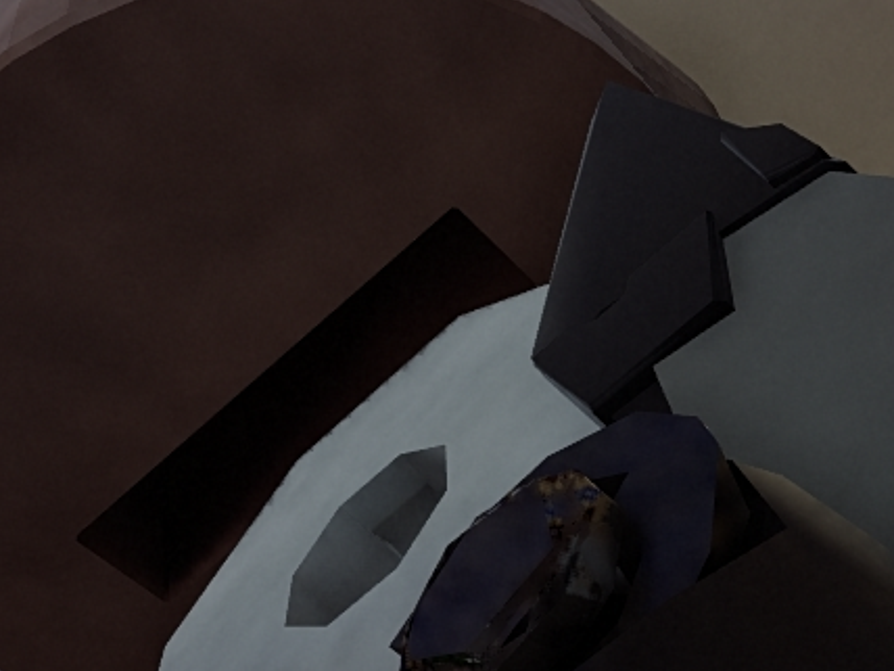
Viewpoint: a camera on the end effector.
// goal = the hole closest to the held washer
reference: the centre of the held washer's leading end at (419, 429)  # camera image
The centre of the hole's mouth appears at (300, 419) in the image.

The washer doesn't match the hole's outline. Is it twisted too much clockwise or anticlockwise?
anticlockwise

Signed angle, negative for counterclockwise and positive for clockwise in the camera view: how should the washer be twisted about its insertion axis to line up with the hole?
2°

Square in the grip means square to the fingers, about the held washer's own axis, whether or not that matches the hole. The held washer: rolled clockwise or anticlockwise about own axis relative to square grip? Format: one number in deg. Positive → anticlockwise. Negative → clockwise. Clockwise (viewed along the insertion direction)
-3

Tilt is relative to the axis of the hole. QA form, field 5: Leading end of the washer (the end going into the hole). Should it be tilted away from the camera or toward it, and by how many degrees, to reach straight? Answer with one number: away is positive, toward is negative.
-10°

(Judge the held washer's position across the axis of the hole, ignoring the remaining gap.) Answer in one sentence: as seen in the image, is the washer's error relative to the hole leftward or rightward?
Its error is rightward.

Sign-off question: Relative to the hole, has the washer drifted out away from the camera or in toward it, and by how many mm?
In toward the camera, 3.2 mm

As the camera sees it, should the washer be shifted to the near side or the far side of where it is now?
the far side
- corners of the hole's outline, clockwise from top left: (73, 538), (454, 205), (543, 291), (167, 603)
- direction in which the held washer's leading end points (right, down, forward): [0.07, -0.38, 0.92]
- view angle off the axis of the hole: 35 deg
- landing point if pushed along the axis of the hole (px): (401, 362)
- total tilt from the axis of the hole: 12 deg
